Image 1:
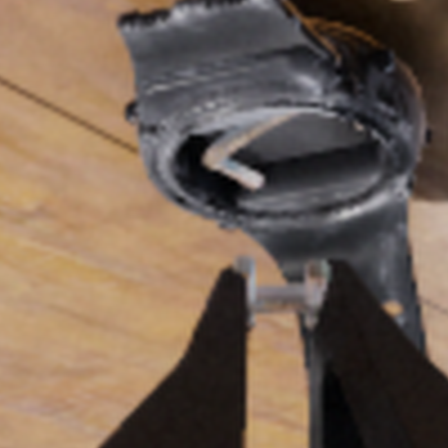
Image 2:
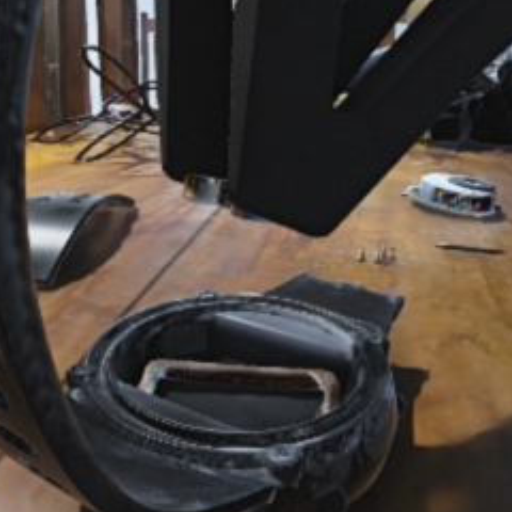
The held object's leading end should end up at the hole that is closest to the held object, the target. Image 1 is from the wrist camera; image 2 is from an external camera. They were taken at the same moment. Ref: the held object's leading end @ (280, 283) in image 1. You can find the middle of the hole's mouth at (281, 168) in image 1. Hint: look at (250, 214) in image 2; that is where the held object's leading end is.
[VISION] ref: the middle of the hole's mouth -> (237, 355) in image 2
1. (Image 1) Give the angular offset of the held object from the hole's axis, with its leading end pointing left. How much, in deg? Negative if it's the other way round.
-1
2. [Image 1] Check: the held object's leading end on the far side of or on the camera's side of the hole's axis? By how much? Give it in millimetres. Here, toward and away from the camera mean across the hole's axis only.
1.9 mm to the camera's side
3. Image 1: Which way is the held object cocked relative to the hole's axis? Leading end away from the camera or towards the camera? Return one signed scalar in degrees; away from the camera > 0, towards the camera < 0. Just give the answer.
15
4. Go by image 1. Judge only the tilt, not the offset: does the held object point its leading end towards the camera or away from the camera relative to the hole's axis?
away
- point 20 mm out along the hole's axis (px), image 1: (282, 283)
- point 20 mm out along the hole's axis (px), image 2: (239, 222)
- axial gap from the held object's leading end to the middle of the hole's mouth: 20.9 mm
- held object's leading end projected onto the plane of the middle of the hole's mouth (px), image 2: (246, 351)
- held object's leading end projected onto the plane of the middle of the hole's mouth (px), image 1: (280, 162)
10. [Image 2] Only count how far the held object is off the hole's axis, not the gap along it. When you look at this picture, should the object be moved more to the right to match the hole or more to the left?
left
